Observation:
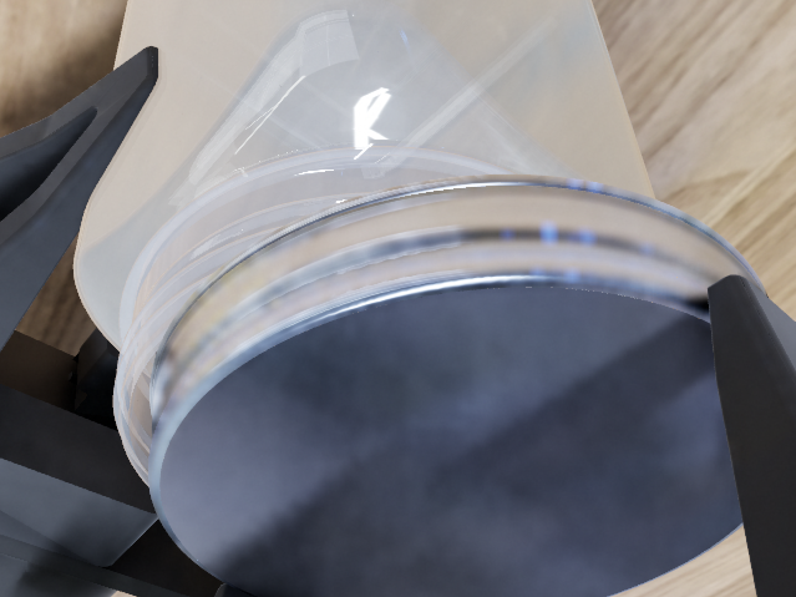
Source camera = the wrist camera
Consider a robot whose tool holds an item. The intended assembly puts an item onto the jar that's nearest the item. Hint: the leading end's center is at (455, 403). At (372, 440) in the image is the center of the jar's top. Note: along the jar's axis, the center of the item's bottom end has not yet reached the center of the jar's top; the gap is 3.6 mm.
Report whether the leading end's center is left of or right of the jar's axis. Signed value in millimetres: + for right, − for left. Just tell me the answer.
+12.7

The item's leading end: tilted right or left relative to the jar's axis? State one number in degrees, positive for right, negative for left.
-1

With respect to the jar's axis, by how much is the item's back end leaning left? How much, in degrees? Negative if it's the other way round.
-1

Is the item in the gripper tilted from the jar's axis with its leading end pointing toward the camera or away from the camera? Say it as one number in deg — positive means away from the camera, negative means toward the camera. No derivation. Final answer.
-1

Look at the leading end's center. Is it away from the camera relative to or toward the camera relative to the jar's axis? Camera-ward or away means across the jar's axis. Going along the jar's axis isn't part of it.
Toward

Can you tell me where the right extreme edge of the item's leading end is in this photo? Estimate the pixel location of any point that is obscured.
(765, 374)

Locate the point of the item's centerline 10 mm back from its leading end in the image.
(464, 462)

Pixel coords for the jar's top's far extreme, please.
(389, 562)

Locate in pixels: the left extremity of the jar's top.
(124, 458)

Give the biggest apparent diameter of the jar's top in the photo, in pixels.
514 px

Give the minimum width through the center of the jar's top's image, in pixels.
297 px

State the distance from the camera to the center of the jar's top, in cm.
16.0 cm

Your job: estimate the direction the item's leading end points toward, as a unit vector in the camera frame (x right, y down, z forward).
[-0.03, -0.78, 0.63]

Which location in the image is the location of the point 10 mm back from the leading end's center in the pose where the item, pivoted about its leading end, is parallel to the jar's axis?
(462, 462)

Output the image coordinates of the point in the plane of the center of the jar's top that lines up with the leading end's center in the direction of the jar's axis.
(453, 383)

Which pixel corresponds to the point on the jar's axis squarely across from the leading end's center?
(373, 459)

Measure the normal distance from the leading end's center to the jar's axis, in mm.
18.0 mm
